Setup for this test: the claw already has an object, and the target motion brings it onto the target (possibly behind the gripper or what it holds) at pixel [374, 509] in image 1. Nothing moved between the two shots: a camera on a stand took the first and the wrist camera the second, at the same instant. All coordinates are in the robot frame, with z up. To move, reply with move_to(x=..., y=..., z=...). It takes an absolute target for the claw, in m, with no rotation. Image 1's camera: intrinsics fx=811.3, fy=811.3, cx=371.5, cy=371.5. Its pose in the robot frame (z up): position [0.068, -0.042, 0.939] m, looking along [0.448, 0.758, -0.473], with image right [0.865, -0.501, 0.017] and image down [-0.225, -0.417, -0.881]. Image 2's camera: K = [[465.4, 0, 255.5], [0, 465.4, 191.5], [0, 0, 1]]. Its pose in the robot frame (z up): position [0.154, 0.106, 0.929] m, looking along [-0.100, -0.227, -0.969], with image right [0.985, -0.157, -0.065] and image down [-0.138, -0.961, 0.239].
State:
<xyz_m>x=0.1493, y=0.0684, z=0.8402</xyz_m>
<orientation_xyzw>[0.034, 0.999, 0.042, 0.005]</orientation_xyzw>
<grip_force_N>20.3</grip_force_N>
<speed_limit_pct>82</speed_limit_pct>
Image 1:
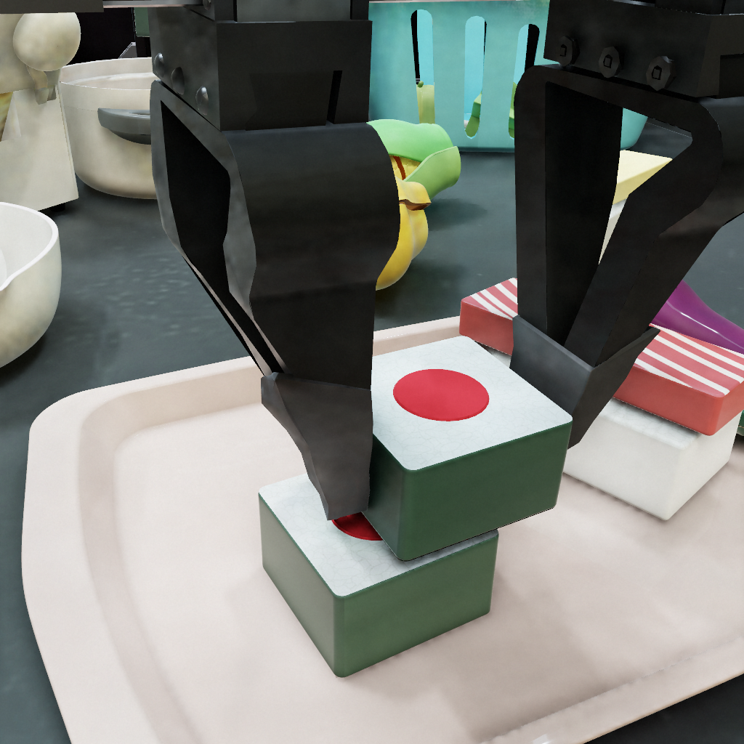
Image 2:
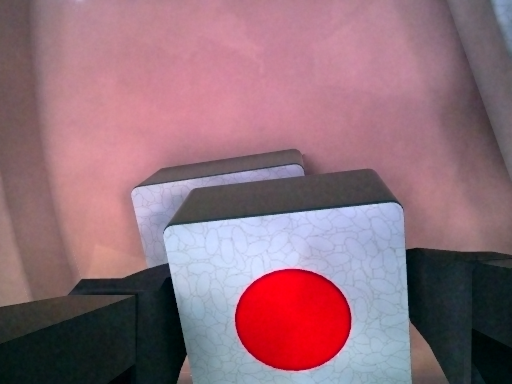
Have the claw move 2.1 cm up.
move_to(x=0.1493, y=0.0684, z=0.8612)

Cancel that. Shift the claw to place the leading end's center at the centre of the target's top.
move_to(x=0.1363, y=0.0697, z=0.8368)
